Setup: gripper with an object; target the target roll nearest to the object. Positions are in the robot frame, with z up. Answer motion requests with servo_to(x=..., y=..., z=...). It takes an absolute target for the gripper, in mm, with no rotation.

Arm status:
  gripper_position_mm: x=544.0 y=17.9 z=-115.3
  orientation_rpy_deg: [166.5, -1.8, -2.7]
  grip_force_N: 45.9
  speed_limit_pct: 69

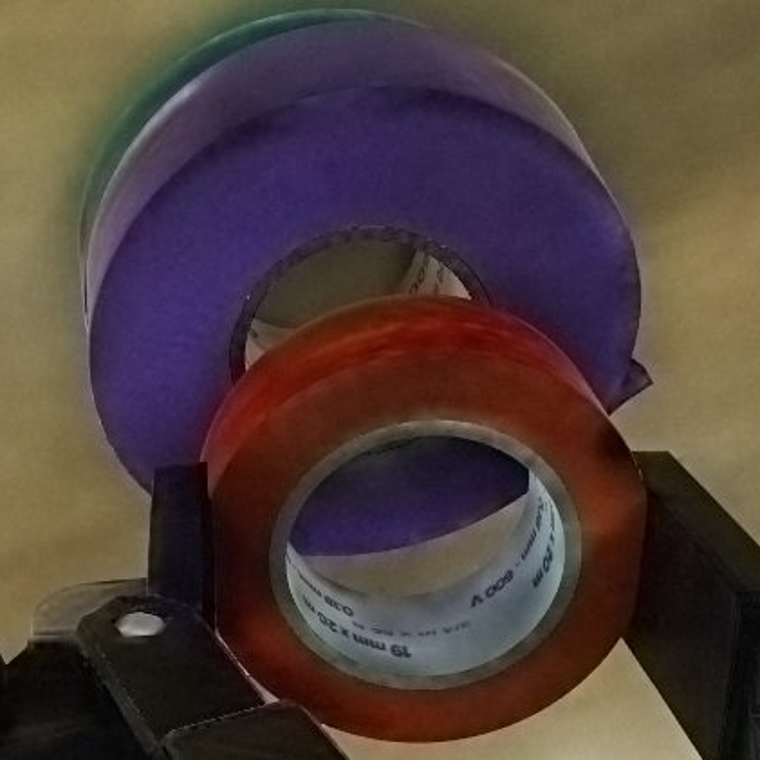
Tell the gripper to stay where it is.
servo_to(x=544.0, y=17.9, z=-115.3)

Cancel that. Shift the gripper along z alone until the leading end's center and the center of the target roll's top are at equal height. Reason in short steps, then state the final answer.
Now at x=544.0 y=17.9 z=-115.3
Move by x=0.0 y=0.0 z=-9.0
x: 544.0 + 0.0 = 544.0
y: 17.9 + 0.0 = 17.9
z: -115.3 - 9.0 = -124.3
Answer: servo_to(x=544.0, y=17.9, z=-124.3)
